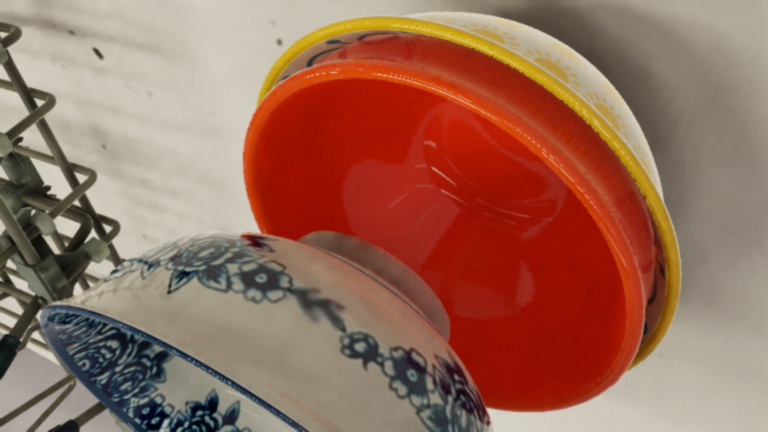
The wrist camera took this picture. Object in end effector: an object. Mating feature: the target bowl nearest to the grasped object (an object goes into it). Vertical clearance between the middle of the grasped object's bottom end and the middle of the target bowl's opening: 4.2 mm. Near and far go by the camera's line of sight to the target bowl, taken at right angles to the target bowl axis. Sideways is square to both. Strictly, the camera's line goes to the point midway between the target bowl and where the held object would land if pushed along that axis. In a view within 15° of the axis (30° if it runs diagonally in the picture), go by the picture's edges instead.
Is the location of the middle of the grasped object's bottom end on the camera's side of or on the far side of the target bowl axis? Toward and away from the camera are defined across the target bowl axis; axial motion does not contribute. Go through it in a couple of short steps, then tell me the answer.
Leading end at [373, 289], target bowl at [418, 259]
Gap along the axis ≈ 4.2 mm
Pushed straight in, it lands at [381, 278]
Its miss has a component of 37.5 px away from the camera
Scale that way ≈ 2.16 px/mm
Offset = 37.5 / 2.16 = 17.4 mm
Answer: Far side
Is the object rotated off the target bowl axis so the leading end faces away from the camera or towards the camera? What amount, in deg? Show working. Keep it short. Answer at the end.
If it were straight, the object would be seen about 58° from end-on
It's seen about 65° from end-on
Its back end leans 65 - 58 = 7° away from the camera, so its leading end points towards the camera
Answer: 7° towards
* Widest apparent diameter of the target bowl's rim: 423 px
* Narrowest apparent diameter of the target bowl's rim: 253 px
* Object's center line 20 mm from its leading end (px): [334, 347]
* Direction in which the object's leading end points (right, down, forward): [0.50, -0.71, 0.49]
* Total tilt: 8°
